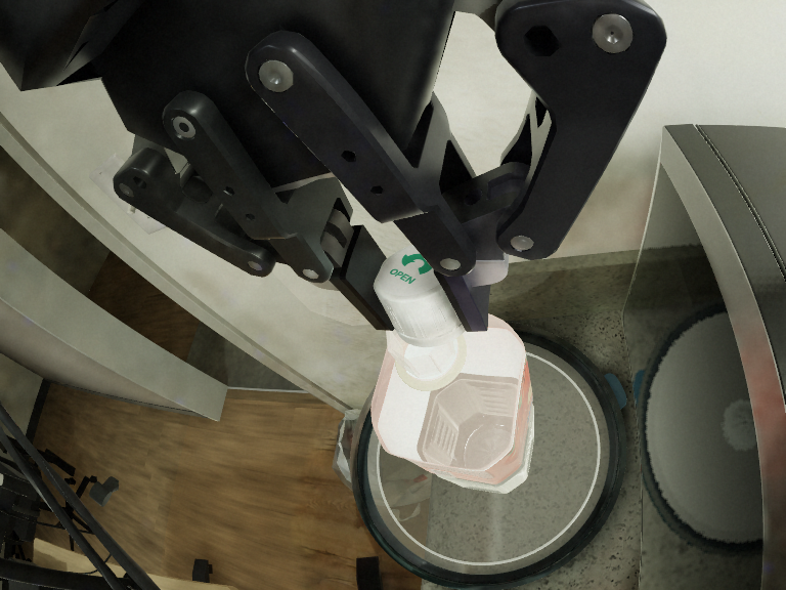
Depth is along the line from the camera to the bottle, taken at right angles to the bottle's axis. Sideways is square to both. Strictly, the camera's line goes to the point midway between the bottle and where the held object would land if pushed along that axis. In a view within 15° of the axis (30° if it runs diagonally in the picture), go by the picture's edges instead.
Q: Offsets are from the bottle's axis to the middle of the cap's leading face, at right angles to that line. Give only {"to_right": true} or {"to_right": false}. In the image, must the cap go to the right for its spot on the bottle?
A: {"to_right": false}
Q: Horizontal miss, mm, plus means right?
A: 10 mm
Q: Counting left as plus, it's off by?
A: -10 mm
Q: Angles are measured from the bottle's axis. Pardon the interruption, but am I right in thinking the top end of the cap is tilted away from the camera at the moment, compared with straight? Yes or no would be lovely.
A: Yes
